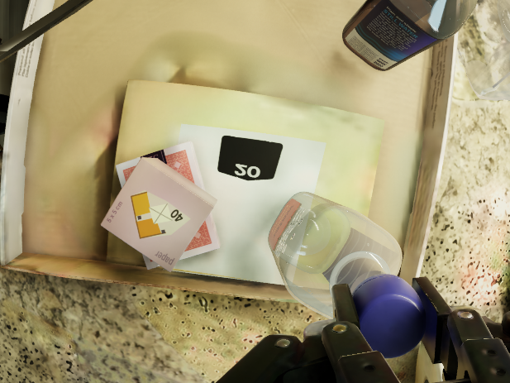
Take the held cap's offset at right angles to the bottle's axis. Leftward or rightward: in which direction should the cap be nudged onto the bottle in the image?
Rightward

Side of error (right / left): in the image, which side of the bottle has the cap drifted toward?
Left

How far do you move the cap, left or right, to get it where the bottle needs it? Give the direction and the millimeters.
1.6 mm right

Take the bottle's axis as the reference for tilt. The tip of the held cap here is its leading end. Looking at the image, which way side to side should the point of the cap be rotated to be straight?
Left

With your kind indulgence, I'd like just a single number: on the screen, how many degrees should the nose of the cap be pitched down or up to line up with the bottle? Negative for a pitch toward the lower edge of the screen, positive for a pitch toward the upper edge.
-5°

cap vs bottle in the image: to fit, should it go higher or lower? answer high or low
low

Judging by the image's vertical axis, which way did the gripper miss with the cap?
Up

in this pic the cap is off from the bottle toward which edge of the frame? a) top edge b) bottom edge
a
